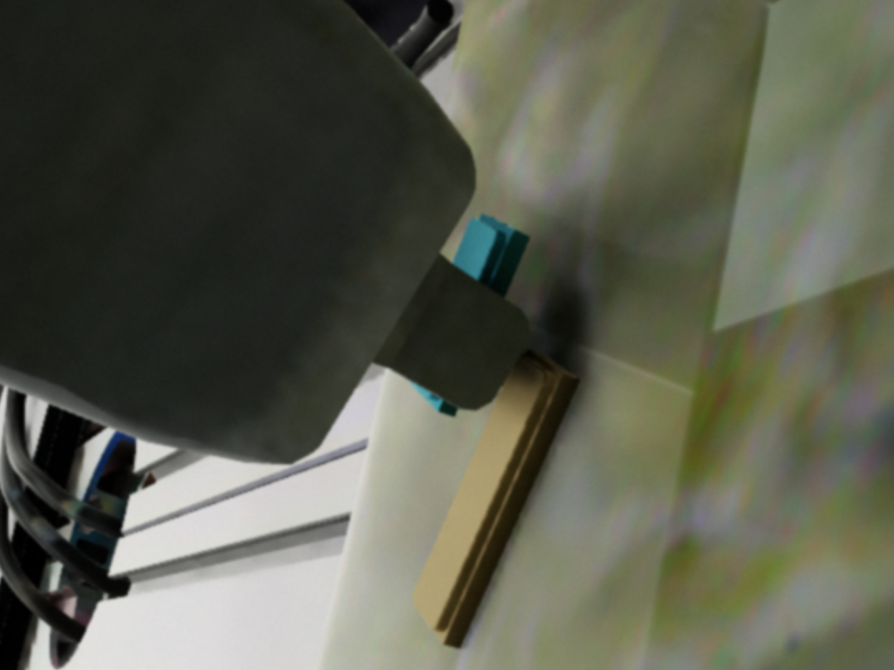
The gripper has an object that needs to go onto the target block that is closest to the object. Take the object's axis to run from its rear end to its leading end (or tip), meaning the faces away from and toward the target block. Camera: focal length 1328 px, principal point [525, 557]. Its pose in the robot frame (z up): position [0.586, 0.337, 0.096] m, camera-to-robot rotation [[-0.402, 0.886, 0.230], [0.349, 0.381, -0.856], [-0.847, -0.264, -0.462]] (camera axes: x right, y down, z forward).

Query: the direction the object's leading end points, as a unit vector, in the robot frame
[-0.01, -0.01, -1.00]

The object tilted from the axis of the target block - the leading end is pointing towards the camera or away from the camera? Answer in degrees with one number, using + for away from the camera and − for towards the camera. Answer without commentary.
0.5

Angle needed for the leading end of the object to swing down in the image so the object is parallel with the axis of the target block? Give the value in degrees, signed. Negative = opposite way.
0.7

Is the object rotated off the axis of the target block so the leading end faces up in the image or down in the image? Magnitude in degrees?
0.7 deg up

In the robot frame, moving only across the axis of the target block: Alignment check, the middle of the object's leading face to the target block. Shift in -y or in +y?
+y

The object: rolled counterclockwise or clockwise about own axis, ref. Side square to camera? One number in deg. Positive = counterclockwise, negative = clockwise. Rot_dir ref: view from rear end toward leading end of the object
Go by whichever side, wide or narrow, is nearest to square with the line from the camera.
-5.8

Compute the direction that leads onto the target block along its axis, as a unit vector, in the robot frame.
[0.00, 0.00, -1.00]

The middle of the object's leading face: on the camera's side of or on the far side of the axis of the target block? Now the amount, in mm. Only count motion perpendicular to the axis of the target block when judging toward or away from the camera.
14 mm to the far side

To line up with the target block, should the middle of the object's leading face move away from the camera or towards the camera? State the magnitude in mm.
14 mm towards

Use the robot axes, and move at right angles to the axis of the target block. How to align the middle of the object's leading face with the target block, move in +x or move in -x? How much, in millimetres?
24 mm +x
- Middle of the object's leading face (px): [476, 317]
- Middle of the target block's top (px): [475, 492]
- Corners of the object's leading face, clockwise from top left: [497, 219], [530, 236], [454, 417], [427, 390]
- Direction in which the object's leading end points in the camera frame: [0.85, 0.25, 0.47]
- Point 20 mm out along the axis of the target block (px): [363, 455]
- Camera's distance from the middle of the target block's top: 21.5 cm

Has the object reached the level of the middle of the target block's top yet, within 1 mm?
No
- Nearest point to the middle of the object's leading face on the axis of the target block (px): [453, 484]
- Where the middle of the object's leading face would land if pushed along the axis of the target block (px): [497, 326]
